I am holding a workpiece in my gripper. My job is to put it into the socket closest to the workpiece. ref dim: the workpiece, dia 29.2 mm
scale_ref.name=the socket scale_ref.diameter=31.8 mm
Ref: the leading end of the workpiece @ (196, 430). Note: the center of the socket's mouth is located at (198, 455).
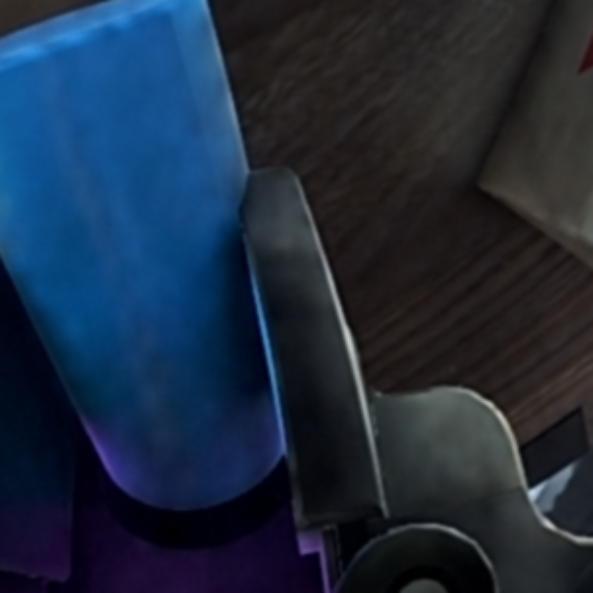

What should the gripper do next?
Tilt the workpiece's tail end 3° to the near side, pivoting on its leading end. Shift the workpiece 2.8 mm to the near side. Then guide it straight in.
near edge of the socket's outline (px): (225, 543)
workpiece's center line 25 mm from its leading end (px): (154, 301)
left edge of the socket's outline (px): (99, 484)
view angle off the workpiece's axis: 42°
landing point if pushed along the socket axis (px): (199, 440)
